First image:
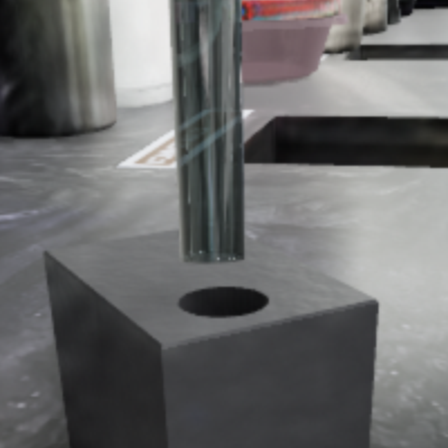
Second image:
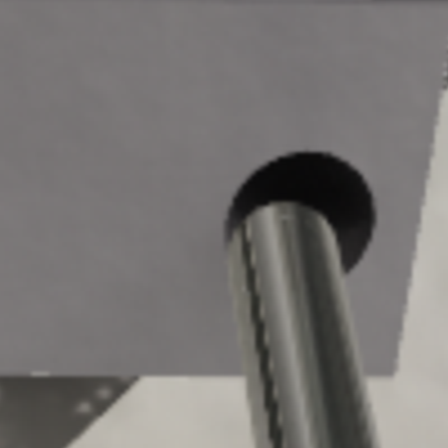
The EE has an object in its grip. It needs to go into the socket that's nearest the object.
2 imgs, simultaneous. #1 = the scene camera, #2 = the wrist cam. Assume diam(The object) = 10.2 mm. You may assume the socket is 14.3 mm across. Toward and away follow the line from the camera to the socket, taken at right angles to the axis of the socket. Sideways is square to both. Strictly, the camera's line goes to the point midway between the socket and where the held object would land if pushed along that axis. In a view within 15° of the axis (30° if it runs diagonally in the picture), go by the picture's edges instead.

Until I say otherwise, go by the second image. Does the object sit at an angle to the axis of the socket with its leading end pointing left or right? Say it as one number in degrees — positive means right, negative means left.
4

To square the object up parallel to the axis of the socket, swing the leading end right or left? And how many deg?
4° left

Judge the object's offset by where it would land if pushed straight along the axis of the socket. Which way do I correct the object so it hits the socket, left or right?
right

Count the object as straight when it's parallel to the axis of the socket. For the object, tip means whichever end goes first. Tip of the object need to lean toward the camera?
Yes

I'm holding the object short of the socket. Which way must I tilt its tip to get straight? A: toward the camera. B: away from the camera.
A
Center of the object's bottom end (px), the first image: [212, 258]
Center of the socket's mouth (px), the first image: [223, 301]
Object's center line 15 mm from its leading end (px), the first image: [209, 154]
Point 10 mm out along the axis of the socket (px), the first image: [221, 237]
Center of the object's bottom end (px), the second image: [282, 256]
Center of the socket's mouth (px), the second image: [299, 225]
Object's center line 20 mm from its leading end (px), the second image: [297, 340]
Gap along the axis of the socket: 6.1 mm
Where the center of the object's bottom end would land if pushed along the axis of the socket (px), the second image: [270, 227]
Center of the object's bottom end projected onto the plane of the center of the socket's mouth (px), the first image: [214, 296]
